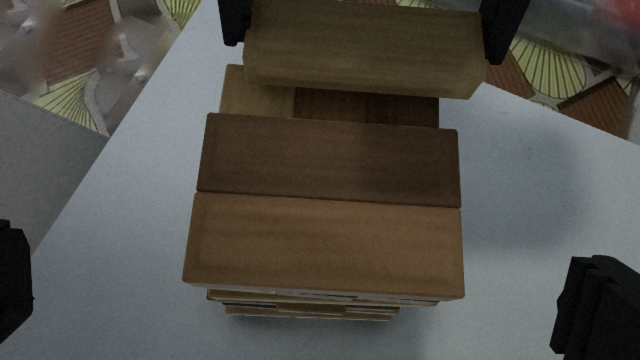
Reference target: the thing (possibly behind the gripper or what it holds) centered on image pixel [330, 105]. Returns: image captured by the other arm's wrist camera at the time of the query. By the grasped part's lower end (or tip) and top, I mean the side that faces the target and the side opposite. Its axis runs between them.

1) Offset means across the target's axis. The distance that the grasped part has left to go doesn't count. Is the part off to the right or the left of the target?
It's off to the right.
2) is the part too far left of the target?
no
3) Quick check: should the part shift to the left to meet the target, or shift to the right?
It should shift to the left.
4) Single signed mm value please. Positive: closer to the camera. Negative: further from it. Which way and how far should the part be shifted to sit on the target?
15
